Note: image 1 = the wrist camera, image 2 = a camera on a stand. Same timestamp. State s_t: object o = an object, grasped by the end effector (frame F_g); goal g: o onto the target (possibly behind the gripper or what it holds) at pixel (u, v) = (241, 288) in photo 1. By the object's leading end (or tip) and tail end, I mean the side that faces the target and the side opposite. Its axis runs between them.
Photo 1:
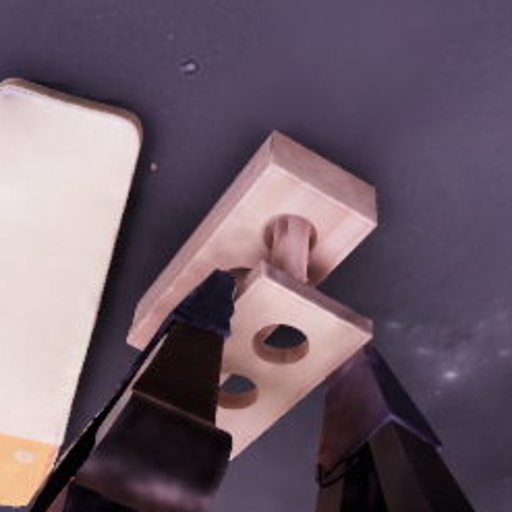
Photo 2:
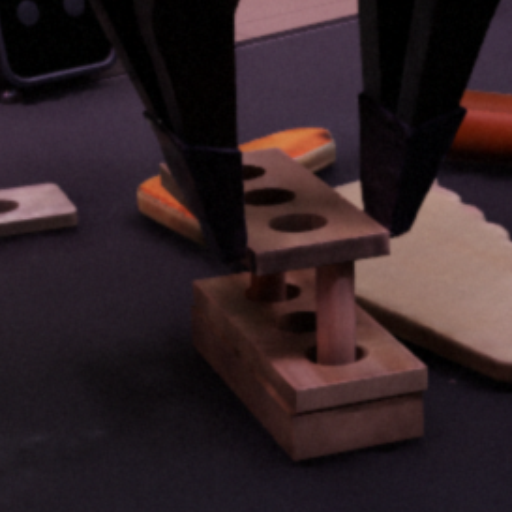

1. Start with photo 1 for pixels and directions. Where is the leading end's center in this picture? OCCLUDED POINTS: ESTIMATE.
[230, 376]
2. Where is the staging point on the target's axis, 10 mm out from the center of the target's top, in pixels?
[238, 315]
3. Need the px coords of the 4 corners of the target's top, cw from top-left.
[271, 160], [379, 224], [217, 389], [124, 343]
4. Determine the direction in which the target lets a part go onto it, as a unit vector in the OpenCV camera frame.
[0.12, -0.68, 0.72]
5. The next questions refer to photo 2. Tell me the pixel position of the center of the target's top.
[302, 321]
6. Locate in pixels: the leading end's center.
[268, 218]
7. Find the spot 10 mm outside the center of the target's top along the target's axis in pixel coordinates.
[301, 277]
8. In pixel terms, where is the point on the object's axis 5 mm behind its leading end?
[267, 196]
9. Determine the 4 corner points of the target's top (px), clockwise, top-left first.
[190, 280], [310, 260], [429, 366], [294, 390]
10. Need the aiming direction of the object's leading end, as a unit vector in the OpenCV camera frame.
[0.06, 0.92, 0.39]
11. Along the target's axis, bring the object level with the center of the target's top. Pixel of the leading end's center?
[272, 311]
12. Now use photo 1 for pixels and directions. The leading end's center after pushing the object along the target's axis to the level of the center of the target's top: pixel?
[238, 315]
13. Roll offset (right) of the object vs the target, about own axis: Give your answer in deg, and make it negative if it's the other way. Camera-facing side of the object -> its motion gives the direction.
1
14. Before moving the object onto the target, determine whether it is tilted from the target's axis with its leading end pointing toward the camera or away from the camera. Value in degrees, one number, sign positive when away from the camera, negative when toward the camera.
-1
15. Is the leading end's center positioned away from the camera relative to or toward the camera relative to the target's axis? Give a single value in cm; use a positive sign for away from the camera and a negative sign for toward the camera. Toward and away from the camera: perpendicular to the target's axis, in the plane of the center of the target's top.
0.91
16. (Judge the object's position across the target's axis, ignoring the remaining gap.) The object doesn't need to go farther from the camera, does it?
No, it doesn't.
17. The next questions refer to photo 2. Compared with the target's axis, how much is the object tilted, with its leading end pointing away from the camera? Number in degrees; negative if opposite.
-1
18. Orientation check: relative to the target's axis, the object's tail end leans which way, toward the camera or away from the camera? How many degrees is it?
away, 1 degree
